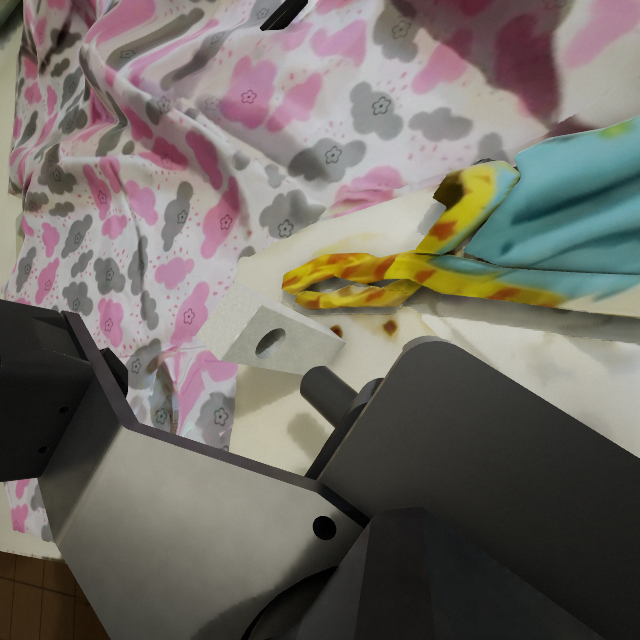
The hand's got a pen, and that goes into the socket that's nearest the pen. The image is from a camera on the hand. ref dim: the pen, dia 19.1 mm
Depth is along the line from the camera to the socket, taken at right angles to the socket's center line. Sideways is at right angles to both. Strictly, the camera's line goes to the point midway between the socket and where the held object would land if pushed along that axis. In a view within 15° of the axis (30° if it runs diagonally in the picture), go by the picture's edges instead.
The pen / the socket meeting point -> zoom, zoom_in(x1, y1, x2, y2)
zoom_in(220, 290, 380, 450)
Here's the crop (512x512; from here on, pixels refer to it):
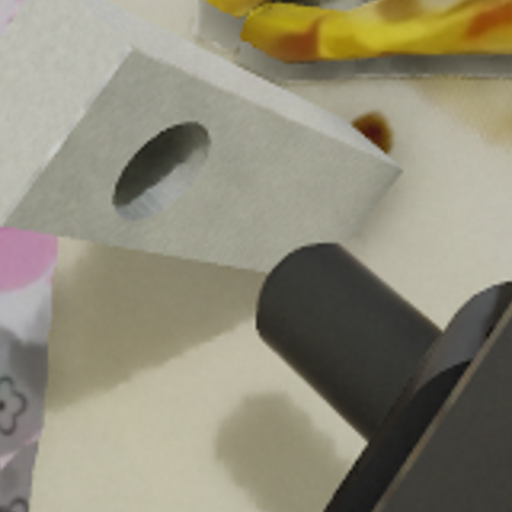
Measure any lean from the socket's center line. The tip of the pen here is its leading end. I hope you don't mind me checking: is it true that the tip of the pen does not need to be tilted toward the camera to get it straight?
No
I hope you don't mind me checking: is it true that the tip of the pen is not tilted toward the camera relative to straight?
Yes
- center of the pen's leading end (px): (290, 281)
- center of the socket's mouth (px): (162, 171)
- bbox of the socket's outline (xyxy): [113, 122, 210, 220]
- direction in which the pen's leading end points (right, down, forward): [-0.67, -0.50, 0.56]
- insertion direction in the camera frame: [-0.68, -0.57, 0.46]
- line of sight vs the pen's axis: 61°
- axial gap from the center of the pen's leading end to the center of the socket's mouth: 30.7 mm
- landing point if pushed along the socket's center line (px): (168, 164)
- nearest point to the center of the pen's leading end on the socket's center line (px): (284, 289)
